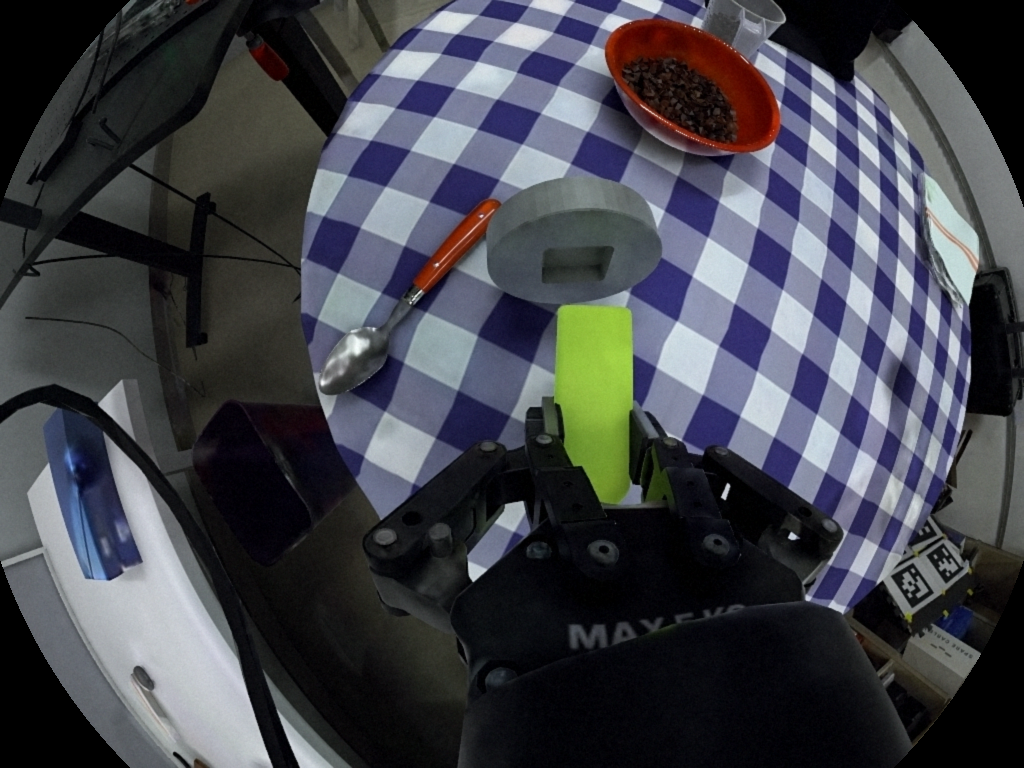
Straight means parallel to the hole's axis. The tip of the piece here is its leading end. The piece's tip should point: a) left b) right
a
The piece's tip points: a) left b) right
b
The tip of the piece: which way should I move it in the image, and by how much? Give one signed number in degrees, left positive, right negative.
8°
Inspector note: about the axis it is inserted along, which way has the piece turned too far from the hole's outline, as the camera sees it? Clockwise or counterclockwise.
counterclockwise
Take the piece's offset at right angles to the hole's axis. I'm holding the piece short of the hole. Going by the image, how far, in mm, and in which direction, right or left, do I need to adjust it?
4.4 mm, left
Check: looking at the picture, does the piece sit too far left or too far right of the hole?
Too far right
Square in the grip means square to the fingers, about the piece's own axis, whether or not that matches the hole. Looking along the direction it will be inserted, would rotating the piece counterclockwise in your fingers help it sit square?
No
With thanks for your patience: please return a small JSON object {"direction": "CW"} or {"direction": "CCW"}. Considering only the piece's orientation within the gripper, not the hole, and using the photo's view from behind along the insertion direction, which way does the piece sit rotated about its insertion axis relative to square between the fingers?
{"direction": "CCW"}
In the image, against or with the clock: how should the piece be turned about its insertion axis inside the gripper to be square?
with the clock
